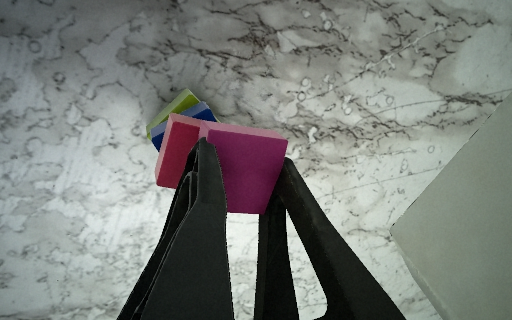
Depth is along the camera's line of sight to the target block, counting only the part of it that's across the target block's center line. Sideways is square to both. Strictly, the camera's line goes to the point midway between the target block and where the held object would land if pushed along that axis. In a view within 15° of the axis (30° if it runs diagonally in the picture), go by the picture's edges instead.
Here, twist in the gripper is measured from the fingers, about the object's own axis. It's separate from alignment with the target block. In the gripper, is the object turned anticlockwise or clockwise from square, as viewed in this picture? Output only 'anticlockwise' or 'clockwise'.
anticlockwise
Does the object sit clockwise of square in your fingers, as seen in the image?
No
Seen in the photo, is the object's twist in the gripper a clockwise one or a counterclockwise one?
It's a counterclockwise twist.
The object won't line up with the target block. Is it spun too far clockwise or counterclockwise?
It's spun 6° too far counterclockwise.
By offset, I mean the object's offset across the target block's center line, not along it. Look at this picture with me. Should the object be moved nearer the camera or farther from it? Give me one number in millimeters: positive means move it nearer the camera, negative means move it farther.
-0.7 mm
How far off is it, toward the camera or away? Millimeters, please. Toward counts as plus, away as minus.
+0.7 mm
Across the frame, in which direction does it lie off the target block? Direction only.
right
